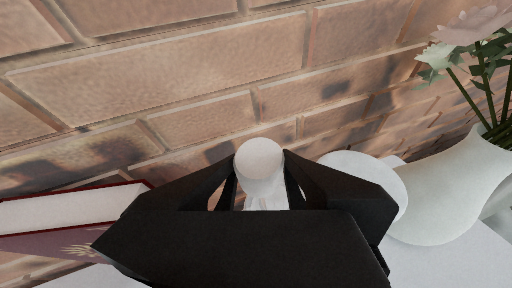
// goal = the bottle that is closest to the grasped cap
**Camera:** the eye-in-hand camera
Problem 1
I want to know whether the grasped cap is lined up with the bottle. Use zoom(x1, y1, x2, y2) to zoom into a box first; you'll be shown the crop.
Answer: zoom(210, 130, 310, 230)
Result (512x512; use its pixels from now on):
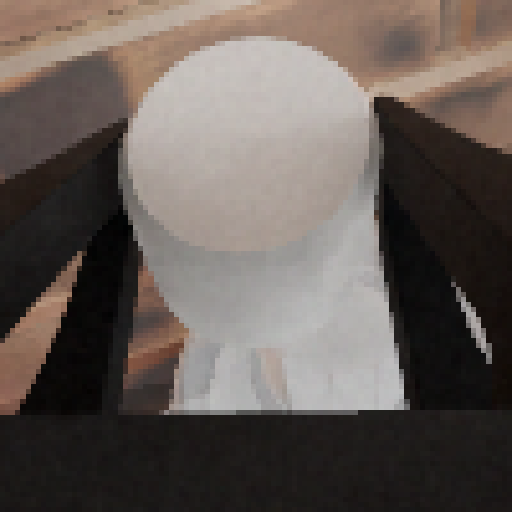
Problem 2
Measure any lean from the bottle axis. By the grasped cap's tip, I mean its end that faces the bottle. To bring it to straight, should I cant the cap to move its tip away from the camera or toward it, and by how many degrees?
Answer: Tip toward the camera, 6.5°
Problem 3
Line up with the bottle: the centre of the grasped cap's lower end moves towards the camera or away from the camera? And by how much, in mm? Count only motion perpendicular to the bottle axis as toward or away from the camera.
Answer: Towards, 1 mm
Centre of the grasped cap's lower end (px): (258, 232)
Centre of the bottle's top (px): (331, 286)
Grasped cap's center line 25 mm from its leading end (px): (248, 153)
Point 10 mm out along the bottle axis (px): (329, 258)
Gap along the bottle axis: 20 mm
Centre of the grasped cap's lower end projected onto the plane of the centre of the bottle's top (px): (270, 290)
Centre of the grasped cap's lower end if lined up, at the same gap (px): (327, 227)
